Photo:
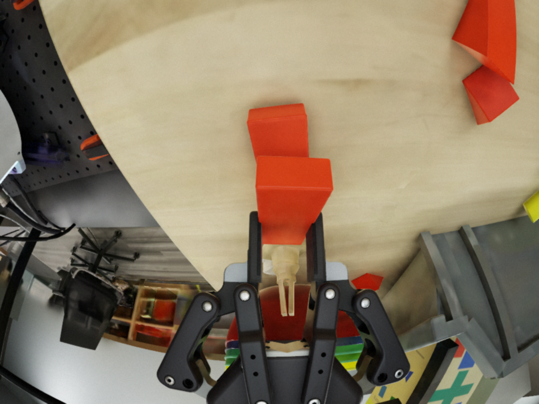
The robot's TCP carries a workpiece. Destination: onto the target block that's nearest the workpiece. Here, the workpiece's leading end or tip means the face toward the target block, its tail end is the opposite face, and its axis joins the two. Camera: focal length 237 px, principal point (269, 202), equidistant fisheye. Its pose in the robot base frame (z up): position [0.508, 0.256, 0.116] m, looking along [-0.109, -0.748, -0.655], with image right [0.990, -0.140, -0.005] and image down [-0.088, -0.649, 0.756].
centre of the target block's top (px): (285, 183)
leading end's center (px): (286, 201)
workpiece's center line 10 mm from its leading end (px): (286, 218)
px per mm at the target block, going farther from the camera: 1.2
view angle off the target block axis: 45°
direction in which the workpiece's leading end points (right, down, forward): [0.02, -0.92, 0.40]
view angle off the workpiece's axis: 66°
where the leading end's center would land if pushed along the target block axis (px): (285, 184)
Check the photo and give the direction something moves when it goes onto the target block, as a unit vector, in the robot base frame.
[0.00, 0.00, -1.00]
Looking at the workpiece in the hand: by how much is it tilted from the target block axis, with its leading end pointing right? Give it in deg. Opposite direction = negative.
3
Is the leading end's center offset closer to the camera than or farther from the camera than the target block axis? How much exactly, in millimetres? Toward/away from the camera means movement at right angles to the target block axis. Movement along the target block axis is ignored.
0.5 mm farther
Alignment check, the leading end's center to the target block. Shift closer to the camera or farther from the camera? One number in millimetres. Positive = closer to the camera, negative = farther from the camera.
0.5
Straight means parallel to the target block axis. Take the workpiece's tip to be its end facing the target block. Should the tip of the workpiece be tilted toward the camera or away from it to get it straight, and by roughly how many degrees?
Away from the camera, 17°
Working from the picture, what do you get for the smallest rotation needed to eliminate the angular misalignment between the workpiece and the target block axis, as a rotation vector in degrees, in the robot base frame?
[-17, 4, 0]
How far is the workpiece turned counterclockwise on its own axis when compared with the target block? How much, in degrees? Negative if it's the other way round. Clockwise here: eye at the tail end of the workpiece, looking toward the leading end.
-9
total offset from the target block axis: 0.5 mm
